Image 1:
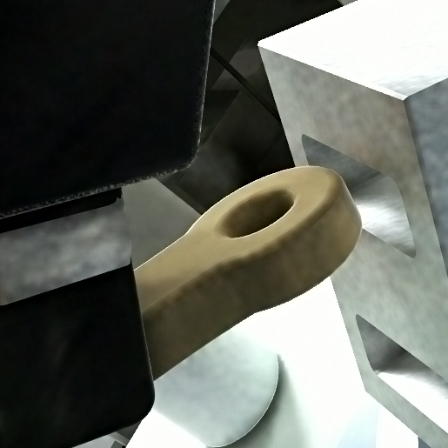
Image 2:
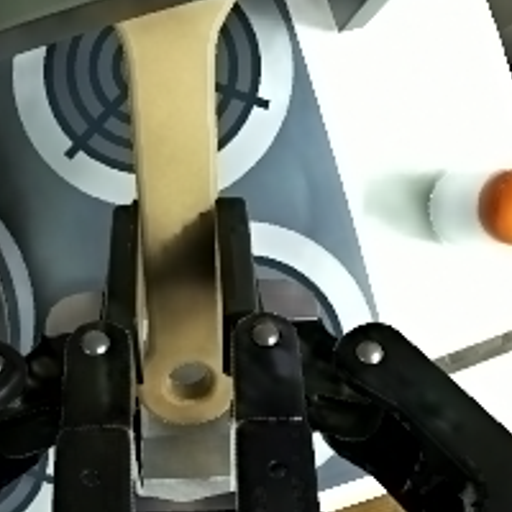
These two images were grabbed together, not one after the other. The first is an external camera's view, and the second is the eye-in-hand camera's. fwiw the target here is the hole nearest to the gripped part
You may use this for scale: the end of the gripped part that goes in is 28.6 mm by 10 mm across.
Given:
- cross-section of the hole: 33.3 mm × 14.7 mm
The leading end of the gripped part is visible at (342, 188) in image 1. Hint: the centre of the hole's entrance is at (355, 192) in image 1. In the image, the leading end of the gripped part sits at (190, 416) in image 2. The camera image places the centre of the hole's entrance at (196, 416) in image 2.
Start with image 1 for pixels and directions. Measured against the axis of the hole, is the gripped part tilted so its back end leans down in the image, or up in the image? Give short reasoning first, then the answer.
Leading end at (342, 188)
30 mm back along its center line: (187, 293)
If it were straight, that would be at (176, 271)
The difference has a component of 24.4 px down in the image
At about 6.57 px/mm, that's 24.4 / 6.57 = 3.7 mm
Its back end leans asin(3.7 / 30) = 7° that way, so its leading end points up in the image
Final answer: down
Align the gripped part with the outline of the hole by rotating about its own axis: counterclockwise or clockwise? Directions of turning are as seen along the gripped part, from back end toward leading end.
clockwise
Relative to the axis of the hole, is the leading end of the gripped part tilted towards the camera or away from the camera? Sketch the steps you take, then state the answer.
If it were straight, the gripped part would be seen about 70° from end-on
It's seen about 73° from end-on
Its back end leans 73 - 70 = 3° away from the camera, so its leading end points towards the camera
Final answer: towards
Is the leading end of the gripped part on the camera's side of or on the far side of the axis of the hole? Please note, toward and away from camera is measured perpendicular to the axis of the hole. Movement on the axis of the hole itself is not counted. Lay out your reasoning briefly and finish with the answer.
Image 1: leading end at (342, 188), hole at (355, 192)
Image 2: leading end at (190, 416), hole at (196, 416)
Let g be the gap along the axis, d the offset away from image 1's camera, and s the offset downward in image 1
s ≈ -1.5 mm
In image 1 it looks 1.5 mm out along the axis: 0.93 g + 0.36 d = 1.5
In image 2 it looks -1.7 mm across the axis (right is positive): 0.89 d - 0.46 s = -1.7
Solving: g = 2.7 mm, d = -2.7 mm
Final answer: camera's side
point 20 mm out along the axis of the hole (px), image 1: (250, 245)
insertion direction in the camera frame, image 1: [0.81, -0.41, 0.42]
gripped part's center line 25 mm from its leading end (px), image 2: (185, 339)
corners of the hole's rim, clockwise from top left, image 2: (138, 400), (253, 395), (258, 431), (136, 437)
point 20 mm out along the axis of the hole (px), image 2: (194, 362)
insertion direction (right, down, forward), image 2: [0.02, 0.87, 0.50]
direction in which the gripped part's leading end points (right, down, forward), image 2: [0.04, 0.92, 0.38]
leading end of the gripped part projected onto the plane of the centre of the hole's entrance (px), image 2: (190, 422)
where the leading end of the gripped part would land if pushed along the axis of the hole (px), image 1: (356, 181)
